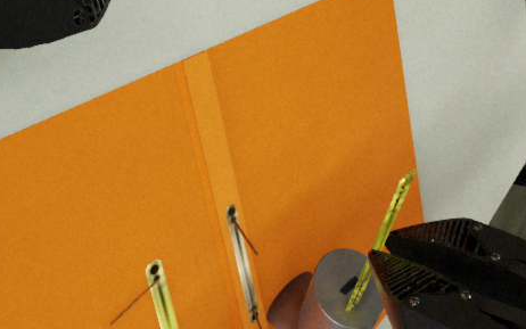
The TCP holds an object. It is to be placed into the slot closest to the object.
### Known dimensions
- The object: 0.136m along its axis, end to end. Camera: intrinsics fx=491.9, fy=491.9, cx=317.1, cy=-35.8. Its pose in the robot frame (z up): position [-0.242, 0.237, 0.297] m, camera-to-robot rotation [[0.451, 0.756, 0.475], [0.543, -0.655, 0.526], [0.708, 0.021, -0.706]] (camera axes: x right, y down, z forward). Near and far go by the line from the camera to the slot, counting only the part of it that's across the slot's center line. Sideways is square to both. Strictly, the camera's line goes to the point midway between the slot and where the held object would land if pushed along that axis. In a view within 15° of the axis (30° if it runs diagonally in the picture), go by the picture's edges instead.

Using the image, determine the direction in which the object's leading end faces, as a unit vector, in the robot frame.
[0.79, -0.41, -0.46]

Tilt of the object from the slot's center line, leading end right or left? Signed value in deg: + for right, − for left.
1

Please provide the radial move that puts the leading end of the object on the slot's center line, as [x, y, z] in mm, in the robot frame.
[-0.5, 9.6, -8.8]

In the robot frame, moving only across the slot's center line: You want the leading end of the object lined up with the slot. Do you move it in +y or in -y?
+y

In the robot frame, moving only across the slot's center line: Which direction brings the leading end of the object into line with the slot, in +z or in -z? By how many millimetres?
-z, 8.8 mm

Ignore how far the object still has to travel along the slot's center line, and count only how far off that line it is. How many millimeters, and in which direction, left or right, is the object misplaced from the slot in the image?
7.3 mm, right

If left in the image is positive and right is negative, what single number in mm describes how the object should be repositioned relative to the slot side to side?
+7.3 mm

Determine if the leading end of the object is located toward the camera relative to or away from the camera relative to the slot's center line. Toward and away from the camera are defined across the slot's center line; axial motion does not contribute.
toward

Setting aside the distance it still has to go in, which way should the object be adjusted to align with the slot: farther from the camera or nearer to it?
Farther

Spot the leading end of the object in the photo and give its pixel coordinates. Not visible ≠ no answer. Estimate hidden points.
(352, 306)

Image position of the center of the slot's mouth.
(349, 285)

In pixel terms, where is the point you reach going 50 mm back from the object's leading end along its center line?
(370, 264)

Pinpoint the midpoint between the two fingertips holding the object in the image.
(377, 249)

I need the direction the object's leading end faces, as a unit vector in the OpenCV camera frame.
[-0.19, 0.85, 0.48]

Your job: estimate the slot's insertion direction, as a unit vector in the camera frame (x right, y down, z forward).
[-0.20, 0.84, 0.50]

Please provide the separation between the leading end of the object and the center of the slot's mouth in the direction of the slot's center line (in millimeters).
0.6 mm

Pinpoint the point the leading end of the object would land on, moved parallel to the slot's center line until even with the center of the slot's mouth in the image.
(352, 306)

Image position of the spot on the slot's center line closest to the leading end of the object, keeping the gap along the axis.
(349, 285)

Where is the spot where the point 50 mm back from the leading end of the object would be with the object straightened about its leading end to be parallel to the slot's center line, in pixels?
(371, 266)

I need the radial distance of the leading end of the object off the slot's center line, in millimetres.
13.0 mm
